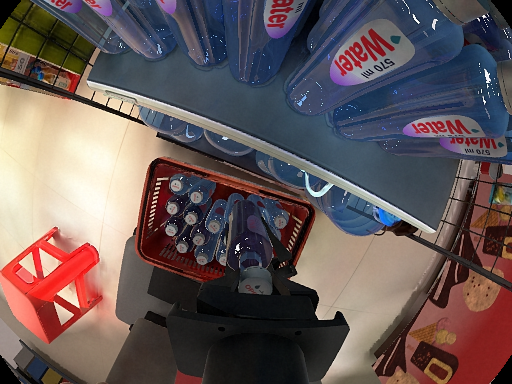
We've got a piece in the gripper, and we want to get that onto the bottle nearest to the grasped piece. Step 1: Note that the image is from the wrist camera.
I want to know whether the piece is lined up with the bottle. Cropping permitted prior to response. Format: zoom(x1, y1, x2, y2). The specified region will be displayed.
zoom(210, 220, 310, 320)
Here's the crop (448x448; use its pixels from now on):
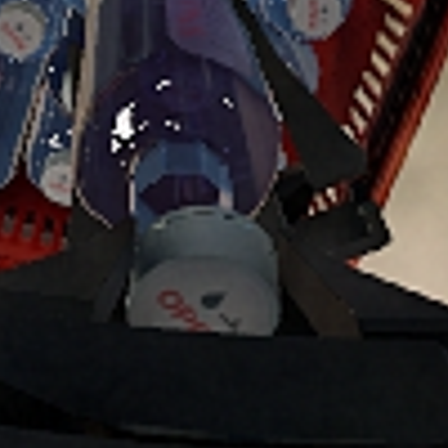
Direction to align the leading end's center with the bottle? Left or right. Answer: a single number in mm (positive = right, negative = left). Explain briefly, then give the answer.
Leading end at (204, 265), bottle at (181, 211)
Gap along the axis ≈ 29.2 mm
Pushed straight on, it lands at (195, 201)
Its miss has a component of 14.9 px right
Scale that way ≈ 3.99 px/mm
Offset = 14.9 / 3.99 = 3.7 mm
=> -3.7
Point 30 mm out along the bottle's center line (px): (189, 278)
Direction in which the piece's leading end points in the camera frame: [0.01, -0.17, 0.99]
